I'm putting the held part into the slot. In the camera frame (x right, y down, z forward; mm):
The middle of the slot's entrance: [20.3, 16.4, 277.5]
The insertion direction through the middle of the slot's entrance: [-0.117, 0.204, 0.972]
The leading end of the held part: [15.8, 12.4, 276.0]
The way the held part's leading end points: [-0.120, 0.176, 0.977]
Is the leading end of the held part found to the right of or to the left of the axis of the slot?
left

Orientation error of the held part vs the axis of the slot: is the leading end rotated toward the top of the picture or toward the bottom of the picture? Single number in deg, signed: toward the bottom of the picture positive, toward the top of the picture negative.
-2

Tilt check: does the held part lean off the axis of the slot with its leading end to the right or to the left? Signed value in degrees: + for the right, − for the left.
0

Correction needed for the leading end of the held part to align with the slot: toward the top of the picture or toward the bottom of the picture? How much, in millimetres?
down, 4 mm
